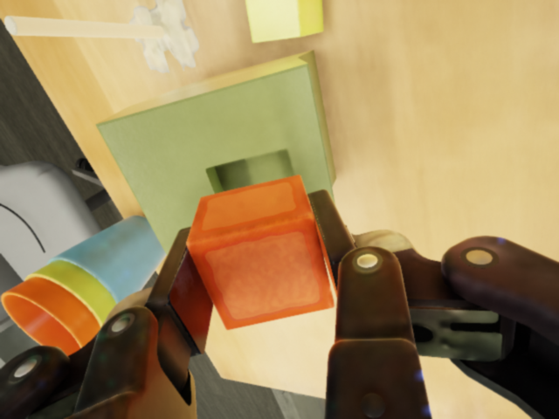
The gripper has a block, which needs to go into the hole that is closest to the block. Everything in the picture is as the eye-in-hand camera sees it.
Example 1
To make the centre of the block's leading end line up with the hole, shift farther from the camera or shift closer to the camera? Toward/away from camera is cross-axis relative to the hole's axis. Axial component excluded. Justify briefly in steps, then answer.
Leading end at (263, 227), hole at (258, 195)
Gap along the axis ≈ 34.2 mm
Pushed straight in, it lands at (262, 189)
Its miss has a component of 5.8 px closer to the camera
Scale that way ≈ 1.88 px/mm
Offset = 5.8 / 1.88 = 3.1 mm
Final answer: Farther

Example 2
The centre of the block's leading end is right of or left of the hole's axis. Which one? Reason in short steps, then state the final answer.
Leading end at (263, 227), hole at (258, 195)
Gap along the axis ≈ 34.2 mm
Pushed straight in, it lands at (262, 189)
Its miss has a component of 4.5 px right
Scale that way ≈ 2.09 px/mm
Offset = 4.5 / 2.09 = 2.2 mm
Final answer: Right

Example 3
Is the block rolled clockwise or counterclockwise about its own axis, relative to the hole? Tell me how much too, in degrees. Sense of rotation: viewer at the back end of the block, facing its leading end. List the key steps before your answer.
Across its leading end, its midline runs from (217, 239) to (310, 216)
Matched to the hole, that would run from (217, 239) to (310, 215)
So it's rolled about 1° clockwise
Final answer: Clockwise, 1°

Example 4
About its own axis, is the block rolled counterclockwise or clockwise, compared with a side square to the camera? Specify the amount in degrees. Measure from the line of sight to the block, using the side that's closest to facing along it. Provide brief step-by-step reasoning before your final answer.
Across its leading end, its midline runs from (217, 239) to (310, 216)
Square to the camera, that would run from (214, 229) to (311, 225)
So it's rolled about 13° counterclockwise
Final answer: Counterclockwise, 13°

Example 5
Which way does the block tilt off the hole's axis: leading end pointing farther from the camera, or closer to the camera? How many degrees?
0°

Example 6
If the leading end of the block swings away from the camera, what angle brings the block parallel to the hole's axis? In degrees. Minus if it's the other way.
0

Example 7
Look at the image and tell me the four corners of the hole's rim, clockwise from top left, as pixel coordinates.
(204, 168), (287, 146), (306, 219), (232, 237)

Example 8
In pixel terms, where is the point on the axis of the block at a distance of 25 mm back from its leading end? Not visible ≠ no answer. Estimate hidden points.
(264, 270)

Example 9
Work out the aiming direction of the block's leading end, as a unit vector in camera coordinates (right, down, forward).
[-0.07, -0.48, 0.87]

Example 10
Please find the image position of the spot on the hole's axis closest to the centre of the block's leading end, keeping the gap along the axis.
(257, 234)

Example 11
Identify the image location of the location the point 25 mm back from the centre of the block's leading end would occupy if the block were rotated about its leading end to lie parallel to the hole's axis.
(264, 270)
